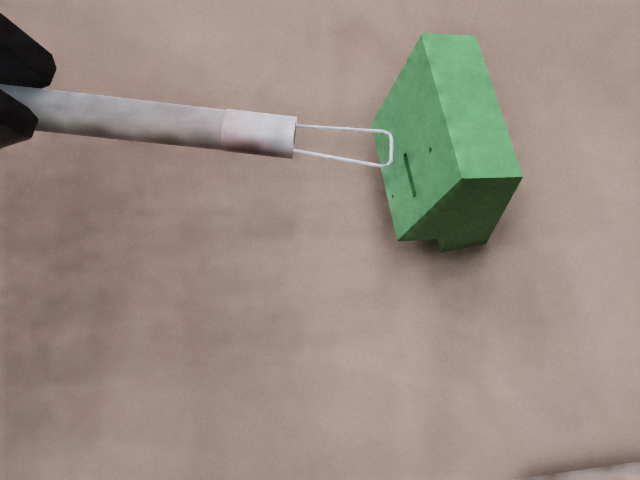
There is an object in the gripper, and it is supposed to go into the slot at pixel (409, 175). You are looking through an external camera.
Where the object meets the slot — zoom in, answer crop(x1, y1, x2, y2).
crop(240, 0, 450, 210)
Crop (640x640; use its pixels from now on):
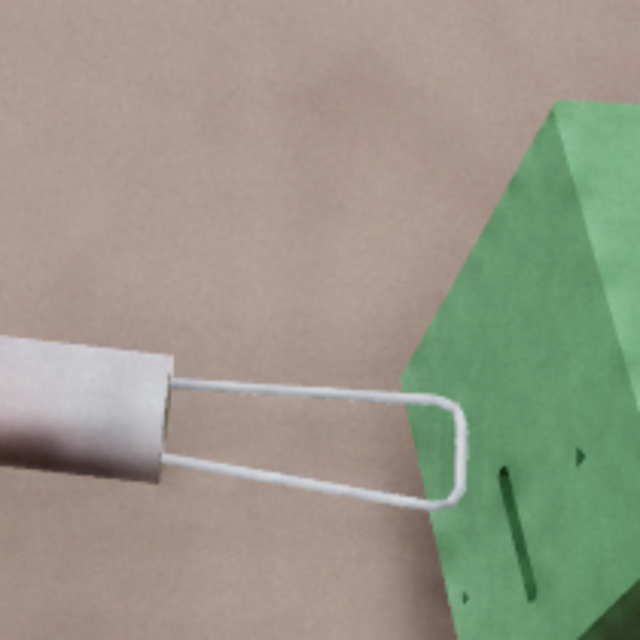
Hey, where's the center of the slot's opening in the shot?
(517, 533)
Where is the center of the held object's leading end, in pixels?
(466, 456)
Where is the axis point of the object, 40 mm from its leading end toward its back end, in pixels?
(44, 409)
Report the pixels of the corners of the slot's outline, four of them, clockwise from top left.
(505, 461), (538, 596), (529, 606), (496, 473)
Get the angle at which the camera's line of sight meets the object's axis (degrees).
81 degrees
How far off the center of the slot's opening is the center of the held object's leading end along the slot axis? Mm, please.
2.0 mm
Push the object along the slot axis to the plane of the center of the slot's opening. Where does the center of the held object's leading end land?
(486, 456)
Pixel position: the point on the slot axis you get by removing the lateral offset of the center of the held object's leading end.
(496, 534)
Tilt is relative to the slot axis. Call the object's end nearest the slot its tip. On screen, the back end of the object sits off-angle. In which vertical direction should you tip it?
Down
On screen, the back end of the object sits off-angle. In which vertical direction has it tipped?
Up
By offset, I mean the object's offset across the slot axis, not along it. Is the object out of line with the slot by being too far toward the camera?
No
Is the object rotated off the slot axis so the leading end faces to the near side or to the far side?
Near side
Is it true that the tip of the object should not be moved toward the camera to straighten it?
Yes
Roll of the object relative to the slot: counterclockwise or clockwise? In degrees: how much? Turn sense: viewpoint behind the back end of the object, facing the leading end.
Clockwise, 1 degree
